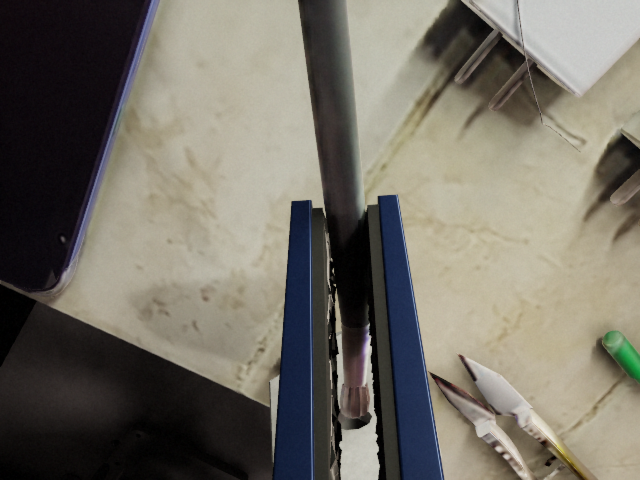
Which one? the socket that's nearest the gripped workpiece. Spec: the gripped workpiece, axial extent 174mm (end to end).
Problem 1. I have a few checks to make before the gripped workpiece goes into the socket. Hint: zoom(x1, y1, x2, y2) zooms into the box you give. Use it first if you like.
zoom(300, 340, 420, 460)
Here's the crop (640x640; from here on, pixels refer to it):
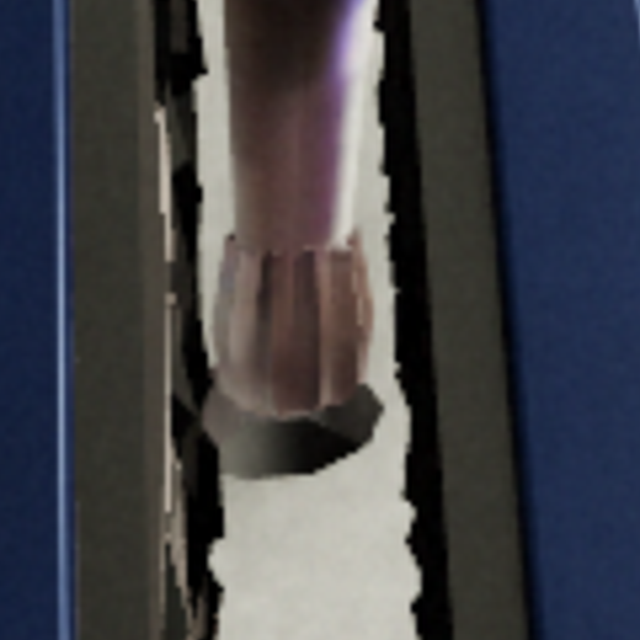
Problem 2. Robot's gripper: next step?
Tilt the gripped workpiece's rear end 10° towards the camera, pivoting on its leading end. Shift the gripped workpiece 2.0 mm away from the camera. Then guide it straight in.
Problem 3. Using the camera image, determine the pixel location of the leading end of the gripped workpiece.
(294, 402)
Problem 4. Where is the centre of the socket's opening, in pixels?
(273, 411)
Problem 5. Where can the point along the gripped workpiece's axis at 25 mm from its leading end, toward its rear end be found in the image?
(277, 136)
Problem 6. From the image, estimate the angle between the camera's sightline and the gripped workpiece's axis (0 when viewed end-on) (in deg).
28°
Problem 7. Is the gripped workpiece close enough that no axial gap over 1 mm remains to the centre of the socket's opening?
No
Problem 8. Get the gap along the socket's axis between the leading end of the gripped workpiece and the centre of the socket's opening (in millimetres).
7.4 mm
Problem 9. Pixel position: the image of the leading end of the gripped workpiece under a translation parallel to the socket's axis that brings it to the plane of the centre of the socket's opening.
(300, 445)
